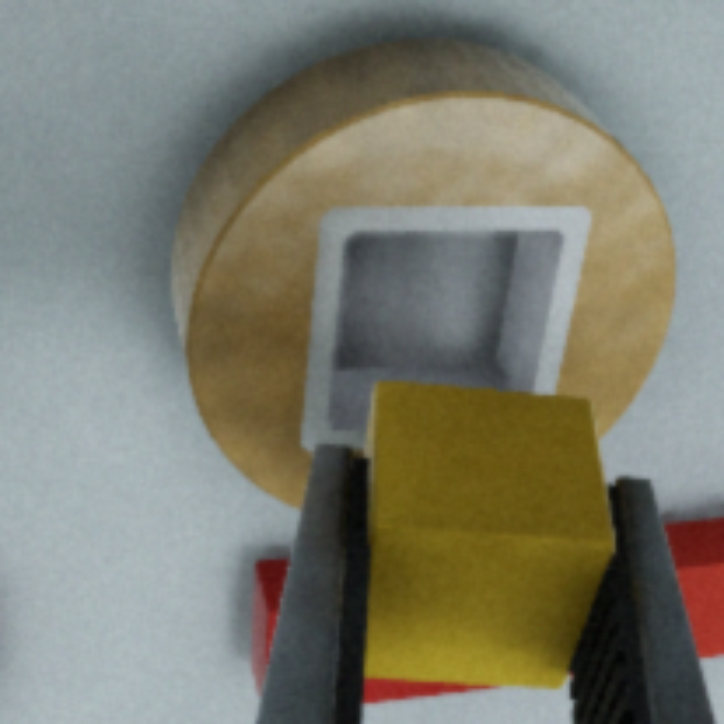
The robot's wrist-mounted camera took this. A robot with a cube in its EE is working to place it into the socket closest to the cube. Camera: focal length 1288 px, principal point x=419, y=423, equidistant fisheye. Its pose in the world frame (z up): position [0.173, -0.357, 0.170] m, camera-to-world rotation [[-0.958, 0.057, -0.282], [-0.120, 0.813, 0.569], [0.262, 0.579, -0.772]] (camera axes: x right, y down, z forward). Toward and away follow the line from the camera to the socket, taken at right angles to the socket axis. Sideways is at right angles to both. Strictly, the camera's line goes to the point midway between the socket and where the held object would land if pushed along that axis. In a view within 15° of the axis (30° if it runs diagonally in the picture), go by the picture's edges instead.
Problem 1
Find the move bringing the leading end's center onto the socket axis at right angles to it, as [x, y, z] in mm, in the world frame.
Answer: [0.1, -10.9, 0.0]
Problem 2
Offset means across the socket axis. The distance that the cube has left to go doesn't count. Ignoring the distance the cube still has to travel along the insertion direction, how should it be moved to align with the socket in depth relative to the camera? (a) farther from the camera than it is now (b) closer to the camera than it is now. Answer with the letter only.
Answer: b
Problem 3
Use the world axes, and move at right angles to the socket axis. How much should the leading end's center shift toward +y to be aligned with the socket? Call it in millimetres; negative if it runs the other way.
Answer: -11
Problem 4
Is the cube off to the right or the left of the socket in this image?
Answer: The left
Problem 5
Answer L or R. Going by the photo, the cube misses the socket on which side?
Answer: L
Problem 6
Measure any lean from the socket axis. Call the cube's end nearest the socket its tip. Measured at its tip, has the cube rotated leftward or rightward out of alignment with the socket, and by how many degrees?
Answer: Rightward, 15.7°
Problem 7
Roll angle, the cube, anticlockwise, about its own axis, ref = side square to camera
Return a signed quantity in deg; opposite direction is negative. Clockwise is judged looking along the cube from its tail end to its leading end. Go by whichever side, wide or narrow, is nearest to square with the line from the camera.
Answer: -11.0
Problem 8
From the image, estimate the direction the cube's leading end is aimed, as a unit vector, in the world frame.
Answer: [-0.24, -0.13, -0.96]
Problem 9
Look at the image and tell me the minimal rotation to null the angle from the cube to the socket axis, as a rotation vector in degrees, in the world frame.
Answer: [8, -14, 0]
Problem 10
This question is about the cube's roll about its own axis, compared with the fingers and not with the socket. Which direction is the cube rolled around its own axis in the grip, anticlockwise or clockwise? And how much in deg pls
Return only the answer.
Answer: anticlockwise, 1.0°
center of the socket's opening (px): x=443, y=332
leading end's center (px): x=468, y=465
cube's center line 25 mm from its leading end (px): x=475, y=606
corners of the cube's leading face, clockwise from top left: x=374, y=373, x=594, y=393, x=549, y=544, x=353, y=529
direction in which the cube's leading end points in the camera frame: [-0.01, -0.68, 0.73]
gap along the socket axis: 17 mm
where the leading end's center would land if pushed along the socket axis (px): x=434, y=395
